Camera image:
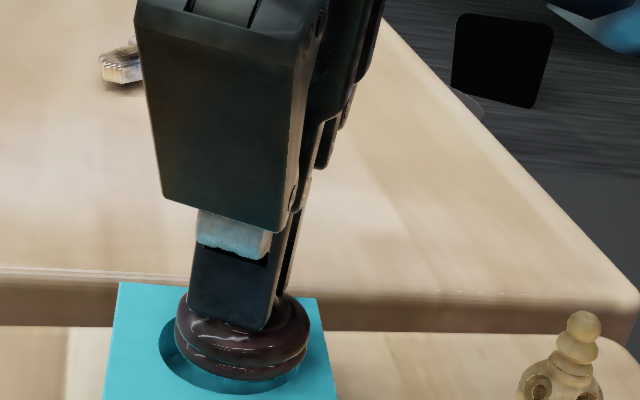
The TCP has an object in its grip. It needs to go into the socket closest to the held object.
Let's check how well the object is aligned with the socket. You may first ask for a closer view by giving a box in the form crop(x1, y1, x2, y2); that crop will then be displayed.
crop(160, 140, 420, 400)
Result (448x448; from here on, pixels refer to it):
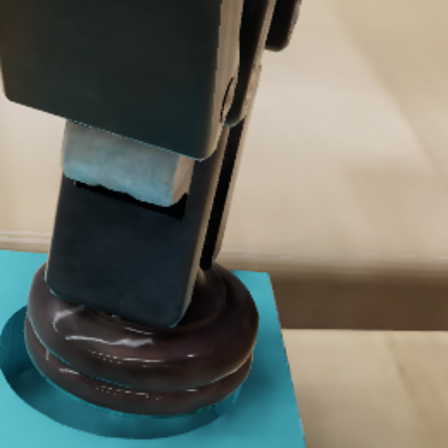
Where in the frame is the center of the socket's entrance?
(120, 358)
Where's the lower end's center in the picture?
(137, 350)
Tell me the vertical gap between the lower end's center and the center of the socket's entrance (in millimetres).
2.4 mm
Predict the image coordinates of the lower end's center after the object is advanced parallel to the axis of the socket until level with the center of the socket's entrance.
(135, 362)
